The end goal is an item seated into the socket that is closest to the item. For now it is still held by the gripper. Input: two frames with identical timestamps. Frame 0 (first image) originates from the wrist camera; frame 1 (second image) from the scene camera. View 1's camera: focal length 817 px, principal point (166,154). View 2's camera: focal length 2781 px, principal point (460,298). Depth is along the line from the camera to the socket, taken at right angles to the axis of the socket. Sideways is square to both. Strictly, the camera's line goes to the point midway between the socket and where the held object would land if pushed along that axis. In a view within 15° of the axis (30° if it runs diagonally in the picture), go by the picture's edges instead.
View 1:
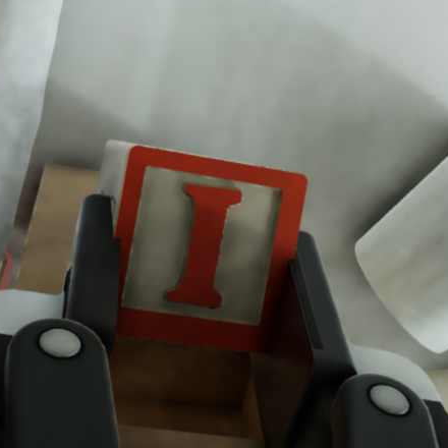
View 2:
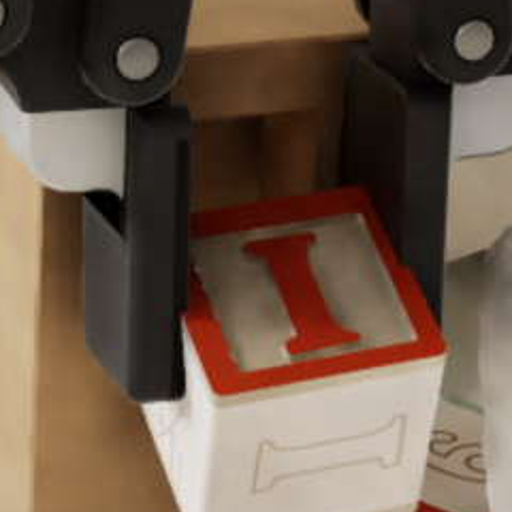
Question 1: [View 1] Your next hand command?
Swing the item's tail end 18 deg towards the camera, pivoting on its leading end. Turn it 6 deg clockwise, as seen from its tail end. Move the item 0.51 cm right and 0.45 cm towards the camera. Then guide it straight in.
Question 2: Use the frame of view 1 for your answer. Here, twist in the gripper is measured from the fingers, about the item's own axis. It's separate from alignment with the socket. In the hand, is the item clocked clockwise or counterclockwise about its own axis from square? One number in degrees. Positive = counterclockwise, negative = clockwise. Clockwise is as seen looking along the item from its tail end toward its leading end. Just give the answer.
+5
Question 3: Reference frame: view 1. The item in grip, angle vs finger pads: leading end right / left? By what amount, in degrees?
Right, 1 deg
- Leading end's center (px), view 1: (169,321)
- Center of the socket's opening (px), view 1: (188,373)
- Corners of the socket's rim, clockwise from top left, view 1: (104,315), (259,335), (290,443), (99,422)
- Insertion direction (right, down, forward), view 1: [-0.17, 0.93, 0.32]
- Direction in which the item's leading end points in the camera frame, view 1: [-0.17, 0.98, 0.01]
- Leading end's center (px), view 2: (249,285)
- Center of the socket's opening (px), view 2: (202,228)
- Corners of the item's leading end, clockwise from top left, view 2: (144,220), (370,182), (345,344), (132,383)
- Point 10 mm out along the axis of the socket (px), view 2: (230,263)
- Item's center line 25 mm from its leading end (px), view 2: (310,430)
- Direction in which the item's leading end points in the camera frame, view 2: [-0.34, -0.71, 0.61]
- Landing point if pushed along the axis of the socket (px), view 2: (231,261)
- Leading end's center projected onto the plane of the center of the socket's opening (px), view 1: (163,353)
